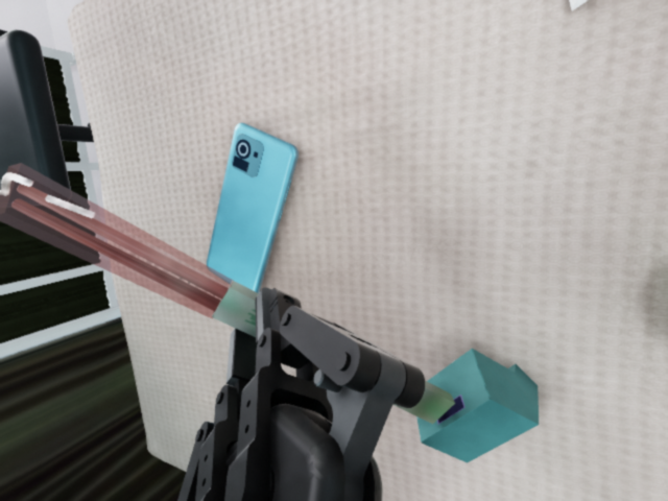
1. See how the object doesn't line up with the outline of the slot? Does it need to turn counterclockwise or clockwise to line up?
clockwise
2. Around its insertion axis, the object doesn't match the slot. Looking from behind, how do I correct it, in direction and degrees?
Clockwise by 11°
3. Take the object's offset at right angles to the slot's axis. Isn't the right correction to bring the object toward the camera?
Yes
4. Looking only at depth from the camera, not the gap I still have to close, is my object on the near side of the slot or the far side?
It's on the far side.
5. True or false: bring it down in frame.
False
